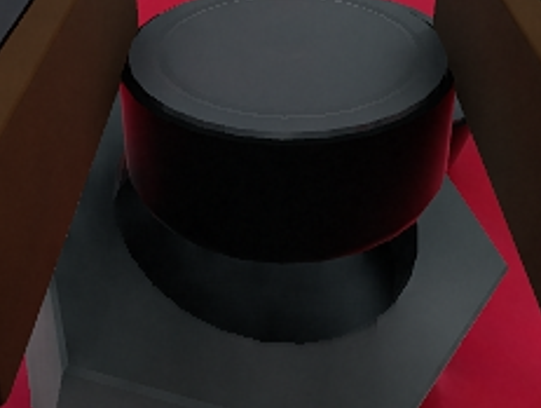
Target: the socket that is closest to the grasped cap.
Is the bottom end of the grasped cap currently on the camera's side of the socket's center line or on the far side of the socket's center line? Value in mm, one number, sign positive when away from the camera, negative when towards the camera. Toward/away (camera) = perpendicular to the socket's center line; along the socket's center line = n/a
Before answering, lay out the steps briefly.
Lower end at [287, 158], socket at [271, 196]
Gap along the axis ≈ 6.2 mm
Pushed straight in, it lands at [274, 195]
Its miss has a component of 2.3 px away from the camera
Scale that way ≈ 6.62 px/mm
Offset = 2.3 / 6.62 = 0.3 mm
=> 0.3

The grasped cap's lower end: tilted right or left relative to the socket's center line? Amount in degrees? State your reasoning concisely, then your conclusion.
Lower end at [287, 158]
10 mm back along its center line: [288, 78]
If it were straight, that would be at [311, 91]
The difference has a component of 26.2 px left
At about 9.51 px/mm, that's 26.2 / 9.51 = 2.8 mm
Its tail end leans asin(2.8 / 10) = 16° that way, so its lower end points right
=> 16° right

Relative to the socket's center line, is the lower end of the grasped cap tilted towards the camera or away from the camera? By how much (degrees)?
8° towards
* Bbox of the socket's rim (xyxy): [113, 89, 417, 342]
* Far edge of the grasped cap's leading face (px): [319, 83]
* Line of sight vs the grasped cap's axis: 55°
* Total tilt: 18°
